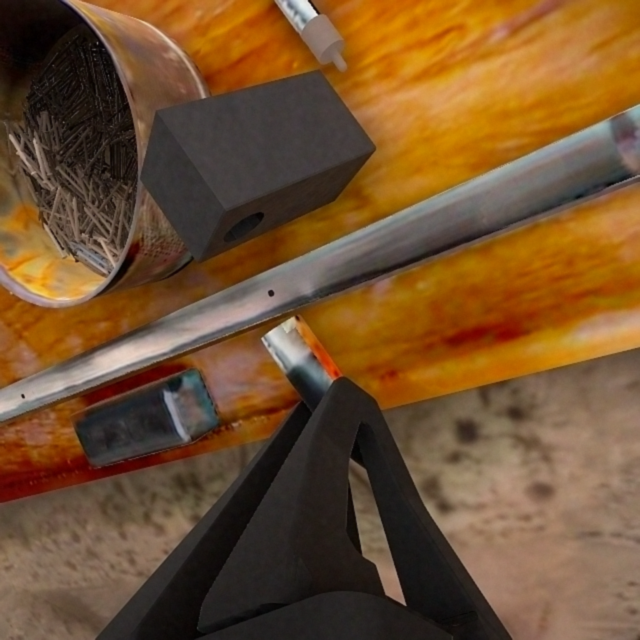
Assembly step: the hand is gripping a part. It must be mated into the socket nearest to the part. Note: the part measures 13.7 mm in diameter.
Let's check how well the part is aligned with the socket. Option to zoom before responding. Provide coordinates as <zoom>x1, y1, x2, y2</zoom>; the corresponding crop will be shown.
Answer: <zoom>50, 180, 350, 480</zoom>
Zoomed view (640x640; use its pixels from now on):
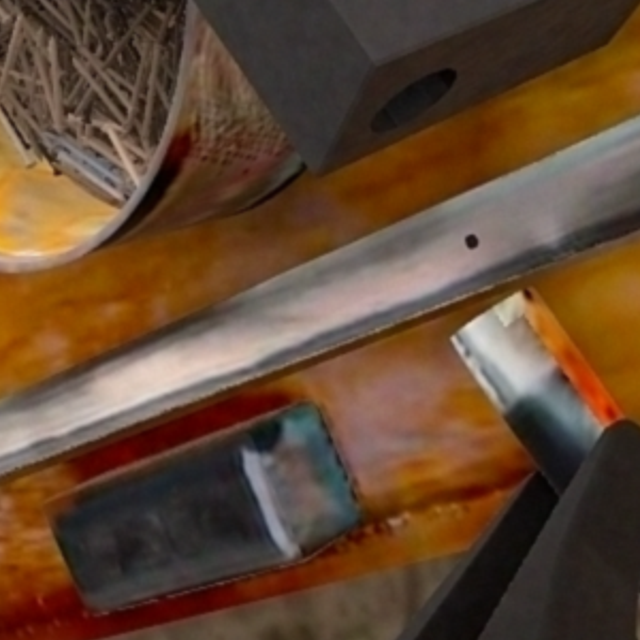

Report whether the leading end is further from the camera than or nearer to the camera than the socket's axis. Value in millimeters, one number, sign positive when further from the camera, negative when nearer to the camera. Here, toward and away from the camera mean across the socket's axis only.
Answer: -0.8

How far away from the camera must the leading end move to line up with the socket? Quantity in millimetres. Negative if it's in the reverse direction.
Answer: +0.8

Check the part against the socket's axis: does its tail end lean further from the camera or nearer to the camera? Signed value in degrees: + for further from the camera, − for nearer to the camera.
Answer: -1

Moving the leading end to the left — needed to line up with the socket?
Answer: No

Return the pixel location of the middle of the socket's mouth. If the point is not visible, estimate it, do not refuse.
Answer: x=413, y=101

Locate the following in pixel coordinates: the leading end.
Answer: x=490, y=311

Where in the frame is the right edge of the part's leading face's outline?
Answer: x=531, y=283

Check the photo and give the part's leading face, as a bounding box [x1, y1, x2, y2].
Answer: [449, 283, 530, 340]

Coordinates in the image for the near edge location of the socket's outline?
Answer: x=405, y=87

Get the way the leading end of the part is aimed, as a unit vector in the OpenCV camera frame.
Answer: [-0.57, -0.82, 0.08]

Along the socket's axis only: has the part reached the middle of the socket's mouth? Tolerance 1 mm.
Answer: No

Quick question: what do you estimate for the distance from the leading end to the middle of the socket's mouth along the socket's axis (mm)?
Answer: 30.1

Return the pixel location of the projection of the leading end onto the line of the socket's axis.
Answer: x=538, y=279

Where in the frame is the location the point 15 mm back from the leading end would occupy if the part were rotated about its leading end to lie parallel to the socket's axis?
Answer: x=553, y=403

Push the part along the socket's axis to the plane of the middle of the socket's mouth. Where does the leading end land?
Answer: x=365, y=132
